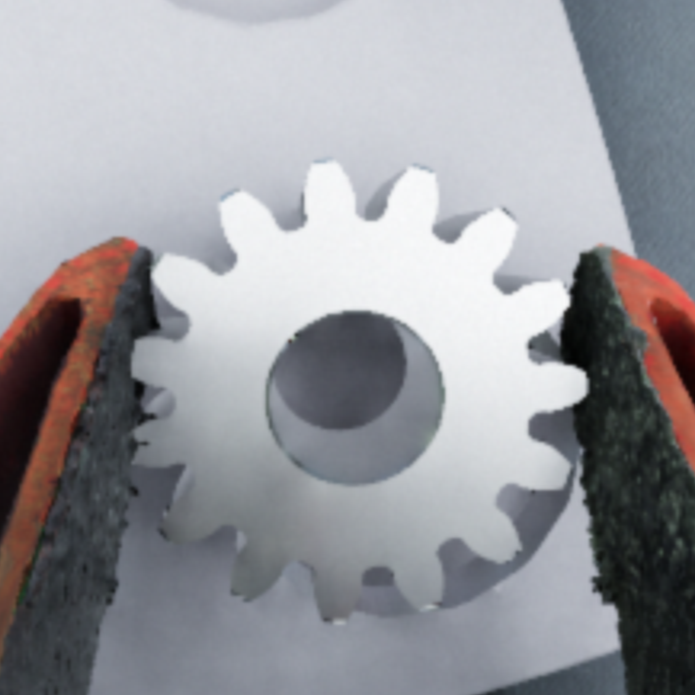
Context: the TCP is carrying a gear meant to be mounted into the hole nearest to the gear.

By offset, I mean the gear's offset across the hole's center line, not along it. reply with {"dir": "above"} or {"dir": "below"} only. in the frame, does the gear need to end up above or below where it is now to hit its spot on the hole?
{"dir": "below"}

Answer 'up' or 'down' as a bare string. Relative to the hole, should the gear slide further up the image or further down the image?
down

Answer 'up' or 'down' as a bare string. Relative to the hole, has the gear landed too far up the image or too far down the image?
up

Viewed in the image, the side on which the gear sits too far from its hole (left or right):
Left

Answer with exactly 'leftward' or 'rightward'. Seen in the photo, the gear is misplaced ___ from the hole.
leftward

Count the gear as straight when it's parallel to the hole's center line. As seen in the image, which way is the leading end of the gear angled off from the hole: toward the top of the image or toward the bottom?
top
